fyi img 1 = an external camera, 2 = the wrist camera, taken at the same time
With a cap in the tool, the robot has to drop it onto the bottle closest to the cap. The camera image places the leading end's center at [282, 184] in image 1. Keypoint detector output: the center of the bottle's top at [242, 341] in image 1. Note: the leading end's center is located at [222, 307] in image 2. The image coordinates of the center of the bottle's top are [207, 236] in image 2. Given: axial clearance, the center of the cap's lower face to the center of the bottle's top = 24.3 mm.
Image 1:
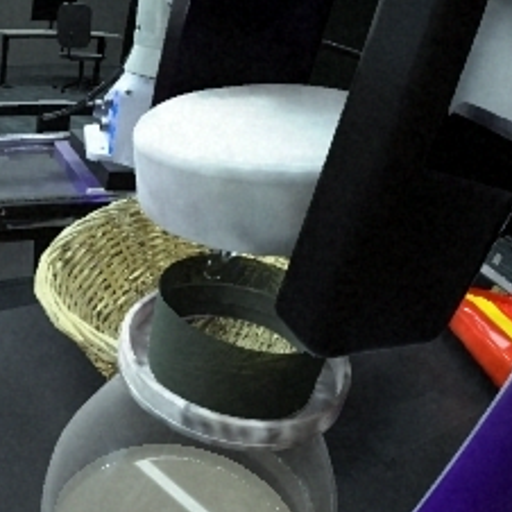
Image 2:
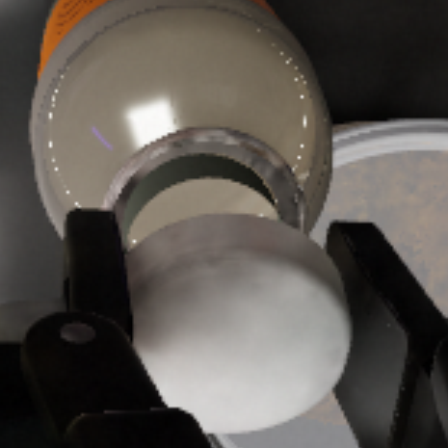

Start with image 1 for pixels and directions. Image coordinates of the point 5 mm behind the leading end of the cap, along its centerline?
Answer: [284, 147]
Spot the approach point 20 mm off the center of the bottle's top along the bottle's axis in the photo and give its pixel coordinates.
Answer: [279, 216]
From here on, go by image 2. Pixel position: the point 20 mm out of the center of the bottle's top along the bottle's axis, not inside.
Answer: [220, 289]
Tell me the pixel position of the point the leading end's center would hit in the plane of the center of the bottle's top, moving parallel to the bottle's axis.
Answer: [205, 241]
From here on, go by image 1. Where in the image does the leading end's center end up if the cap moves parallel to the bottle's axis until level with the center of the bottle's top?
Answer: [237, 341]
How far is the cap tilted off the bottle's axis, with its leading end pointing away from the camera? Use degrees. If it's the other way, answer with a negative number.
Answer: 10
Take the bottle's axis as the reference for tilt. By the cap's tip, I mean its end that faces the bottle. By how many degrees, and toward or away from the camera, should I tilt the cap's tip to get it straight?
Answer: 10 degrees, toward the camera.
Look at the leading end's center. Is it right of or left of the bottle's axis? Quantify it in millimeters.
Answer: left, 0.7 mm
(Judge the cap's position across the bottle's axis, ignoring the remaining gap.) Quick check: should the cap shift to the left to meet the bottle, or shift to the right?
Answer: It should shift to the right.
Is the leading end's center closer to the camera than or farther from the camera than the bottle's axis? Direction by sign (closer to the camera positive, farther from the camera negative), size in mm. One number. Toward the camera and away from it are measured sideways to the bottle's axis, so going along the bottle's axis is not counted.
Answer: 0.4
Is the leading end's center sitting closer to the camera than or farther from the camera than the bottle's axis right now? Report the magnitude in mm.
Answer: closer, 0.4 mm
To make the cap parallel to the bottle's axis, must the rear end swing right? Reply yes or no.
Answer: yes
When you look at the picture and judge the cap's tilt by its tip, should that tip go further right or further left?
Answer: The tip should go further left.
